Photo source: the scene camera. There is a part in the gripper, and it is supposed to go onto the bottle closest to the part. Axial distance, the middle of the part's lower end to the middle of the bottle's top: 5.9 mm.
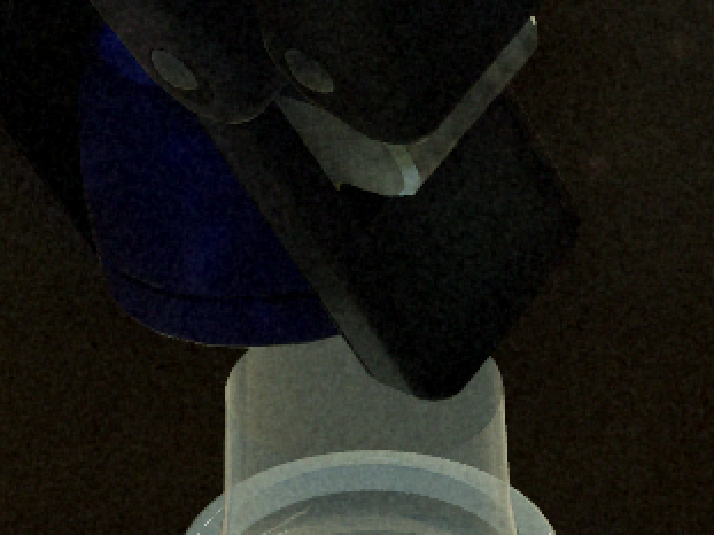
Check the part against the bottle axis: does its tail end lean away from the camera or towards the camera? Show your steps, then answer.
Lower end at (283, 262)
10 mm back along its center line: (269, 157)
If it were straight, that would be at (279, 160)
The difference has a component of 4.5 px away from the camera
At about 6.12 px/mm, that's 4.5 / 6.12 = 0.7 mm
Its tail end leans asin(0.7 / 10) = 4° that way, so its lower end points towards the camera
Answer: Away
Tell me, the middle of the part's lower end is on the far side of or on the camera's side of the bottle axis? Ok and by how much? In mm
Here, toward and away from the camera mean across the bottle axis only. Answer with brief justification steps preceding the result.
Lower end at (283, 262), bottle at (364, 388)
Gap along the axis ≈ 5.9 mm
Pushed straight on, it lands at (285, 321)
Its miss has a component of 69.1 px away from the camera
Scale that way ≈ 6.62 px/mm
Offset = 69.1 / 6.62 = 10.4 mm
Answer: Far side, 10.4 mm
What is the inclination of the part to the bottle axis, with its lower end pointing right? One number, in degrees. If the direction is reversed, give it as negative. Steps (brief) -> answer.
Lower end at (283, 262)
10 mm back along its center line: (269, 157)
If it were straight, that would be at (279, 160)
The difference has a component of 9.9 px left
At about 12.05 px/mm, that's 9.9 / 12.05 = 0.8 mm
Its tail end leans asin(0.8 / 10) = 5° that way, so its lower end points right
Answer: 5
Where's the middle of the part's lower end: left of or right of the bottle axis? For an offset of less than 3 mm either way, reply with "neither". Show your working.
Lower end at (283, 262), bottle at (364, 388)
Gap along the axis ≈ 5.9 mm
Pushed straight on, it lands at (285, 321)
Its miss has a component of 76.4 px left
Scale that way ≈ 11.88 px/mm
Offset = 76.4 / 11.88 = 6.4 mm
Answer: Left
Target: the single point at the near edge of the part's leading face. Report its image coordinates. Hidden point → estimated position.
(283, 350)
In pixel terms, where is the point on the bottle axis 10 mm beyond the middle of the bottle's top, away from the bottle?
(361, 286)
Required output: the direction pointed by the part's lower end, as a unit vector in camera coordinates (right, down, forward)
[0.10, 0.88, 0.47]
